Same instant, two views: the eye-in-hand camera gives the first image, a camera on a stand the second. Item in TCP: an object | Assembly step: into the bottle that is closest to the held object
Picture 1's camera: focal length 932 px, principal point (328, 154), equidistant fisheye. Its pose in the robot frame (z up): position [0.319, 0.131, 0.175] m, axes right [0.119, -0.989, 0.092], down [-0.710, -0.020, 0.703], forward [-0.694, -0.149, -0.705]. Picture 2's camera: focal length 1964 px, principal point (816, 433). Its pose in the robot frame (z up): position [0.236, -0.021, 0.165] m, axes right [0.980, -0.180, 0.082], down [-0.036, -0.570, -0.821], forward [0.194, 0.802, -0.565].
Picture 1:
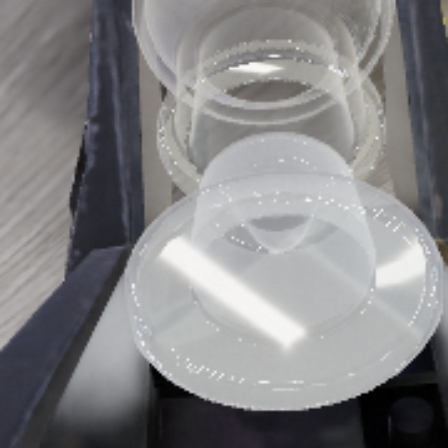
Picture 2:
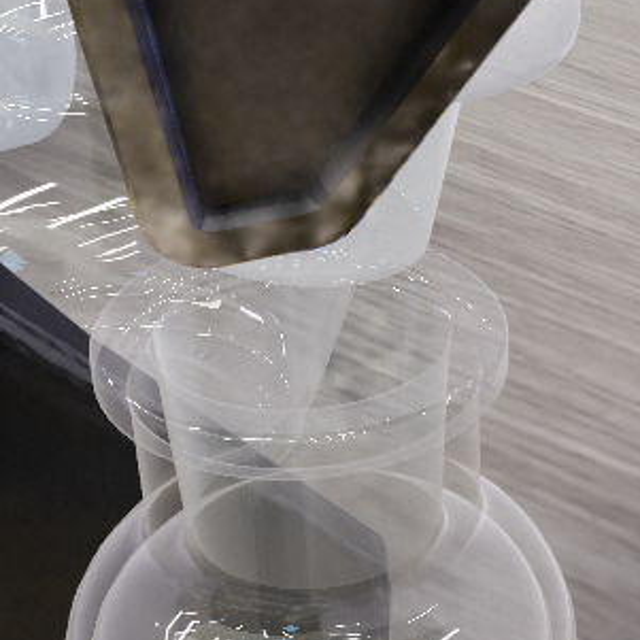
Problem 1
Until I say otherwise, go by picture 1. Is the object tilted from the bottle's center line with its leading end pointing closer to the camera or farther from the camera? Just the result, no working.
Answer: Farther

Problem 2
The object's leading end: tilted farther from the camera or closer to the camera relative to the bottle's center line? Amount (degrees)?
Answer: 8.6° farther
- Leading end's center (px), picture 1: (277, 196)
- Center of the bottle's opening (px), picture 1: (272, 145)
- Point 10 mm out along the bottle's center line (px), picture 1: (275, 196)
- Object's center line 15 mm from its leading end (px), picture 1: (282, 271)
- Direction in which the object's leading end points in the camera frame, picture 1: [-0.09, -0.59, 0.80]
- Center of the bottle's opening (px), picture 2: (301, 324)
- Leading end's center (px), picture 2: (291, 218)
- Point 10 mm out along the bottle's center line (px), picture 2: (292, 215)
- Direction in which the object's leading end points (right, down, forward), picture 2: [-0.22, 0.83, 0.51]
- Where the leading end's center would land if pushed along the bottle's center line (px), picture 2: (300, 325)
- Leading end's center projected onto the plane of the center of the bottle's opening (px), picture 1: (273, 145)

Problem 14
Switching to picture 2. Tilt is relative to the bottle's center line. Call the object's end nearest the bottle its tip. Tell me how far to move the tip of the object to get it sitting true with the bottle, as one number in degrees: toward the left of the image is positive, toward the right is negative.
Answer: -8.6°

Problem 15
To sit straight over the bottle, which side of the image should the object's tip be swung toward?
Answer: Right
